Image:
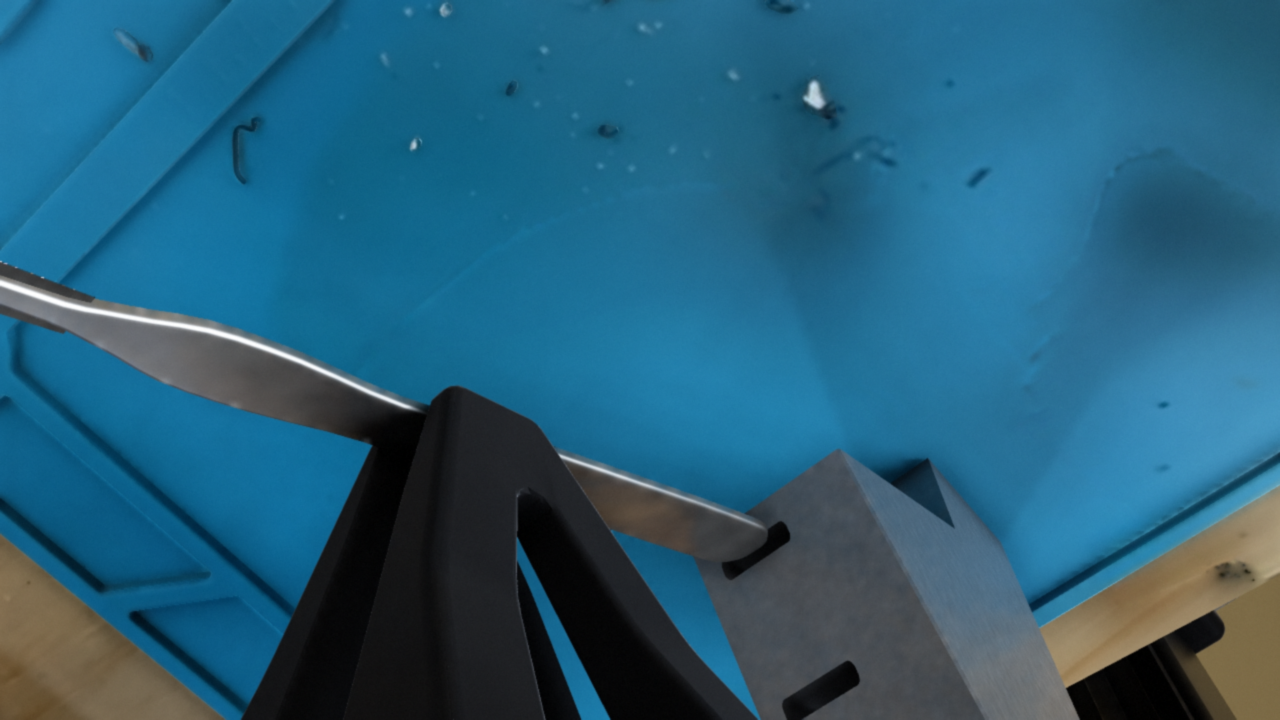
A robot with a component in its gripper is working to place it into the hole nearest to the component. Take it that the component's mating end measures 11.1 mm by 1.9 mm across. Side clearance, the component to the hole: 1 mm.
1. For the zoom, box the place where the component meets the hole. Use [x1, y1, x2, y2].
[590, 420, 830, 660]
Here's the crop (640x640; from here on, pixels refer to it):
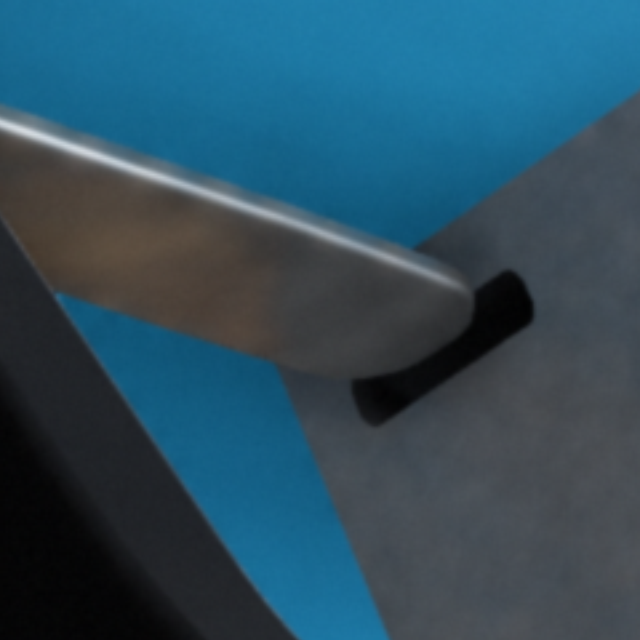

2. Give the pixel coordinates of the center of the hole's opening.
(441, 348)

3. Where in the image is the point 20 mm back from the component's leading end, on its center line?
(242, 272)

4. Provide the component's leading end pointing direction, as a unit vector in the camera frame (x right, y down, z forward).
[0.62, 0.31, 0.72]

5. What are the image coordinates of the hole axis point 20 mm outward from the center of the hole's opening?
(259, 259)

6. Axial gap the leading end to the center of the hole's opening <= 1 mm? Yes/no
Yes

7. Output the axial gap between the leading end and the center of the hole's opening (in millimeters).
0.6

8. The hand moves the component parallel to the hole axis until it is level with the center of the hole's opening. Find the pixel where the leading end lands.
(443, 342)

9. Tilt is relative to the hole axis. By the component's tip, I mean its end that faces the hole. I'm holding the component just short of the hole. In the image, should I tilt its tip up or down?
Down

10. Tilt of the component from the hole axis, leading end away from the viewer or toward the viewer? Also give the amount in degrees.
1° toward
